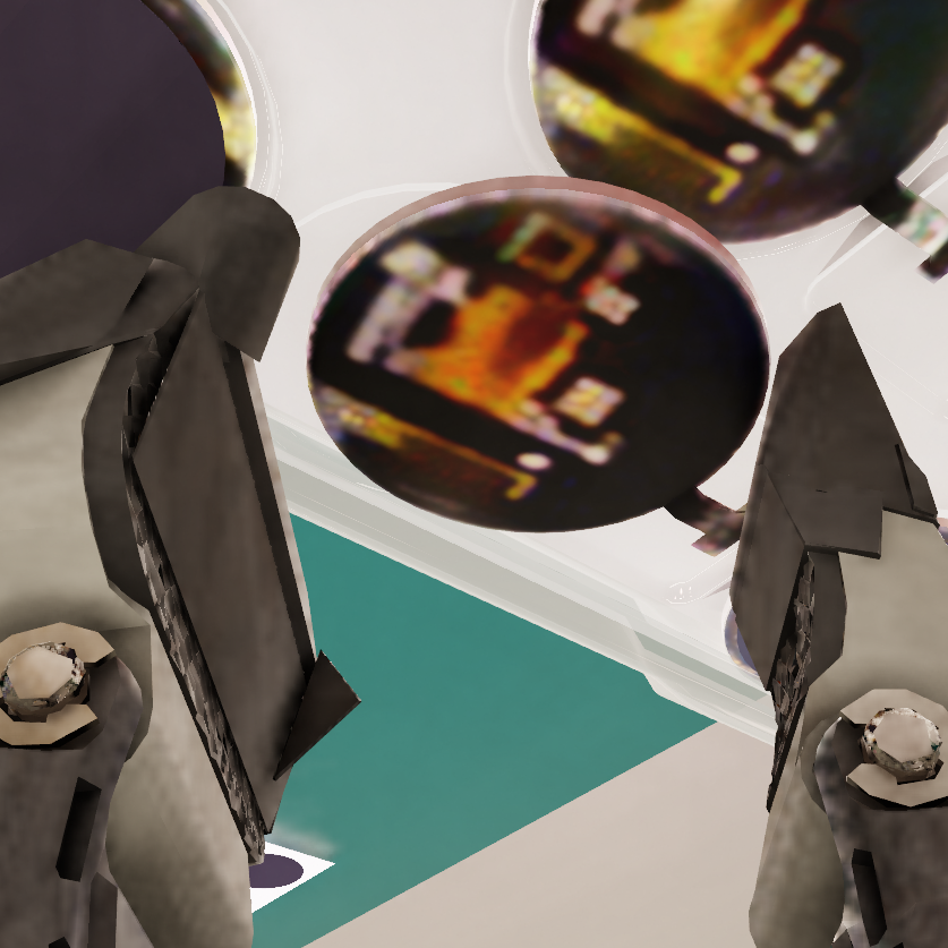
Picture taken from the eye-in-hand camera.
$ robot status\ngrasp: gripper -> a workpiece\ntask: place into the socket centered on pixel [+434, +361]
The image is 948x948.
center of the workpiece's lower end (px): (537, 366)
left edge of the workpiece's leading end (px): (310, 367)
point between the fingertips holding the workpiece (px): (537, 366)
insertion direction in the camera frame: [-0.07, -0.79, 0.61]
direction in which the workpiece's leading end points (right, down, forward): [0.01, -0.80, 0.61]
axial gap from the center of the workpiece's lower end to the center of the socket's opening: 22.0 mm
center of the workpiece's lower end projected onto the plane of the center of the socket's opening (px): (523, 228)

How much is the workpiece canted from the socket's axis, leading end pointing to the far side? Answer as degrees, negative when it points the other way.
0

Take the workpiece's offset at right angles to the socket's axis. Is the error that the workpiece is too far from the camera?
No

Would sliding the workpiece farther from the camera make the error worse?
No

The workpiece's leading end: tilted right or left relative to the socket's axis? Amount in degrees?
right, 5 degrees

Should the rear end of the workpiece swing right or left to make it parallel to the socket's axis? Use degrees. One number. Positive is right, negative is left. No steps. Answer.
5
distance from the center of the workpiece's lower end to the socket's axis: 22.1 mm
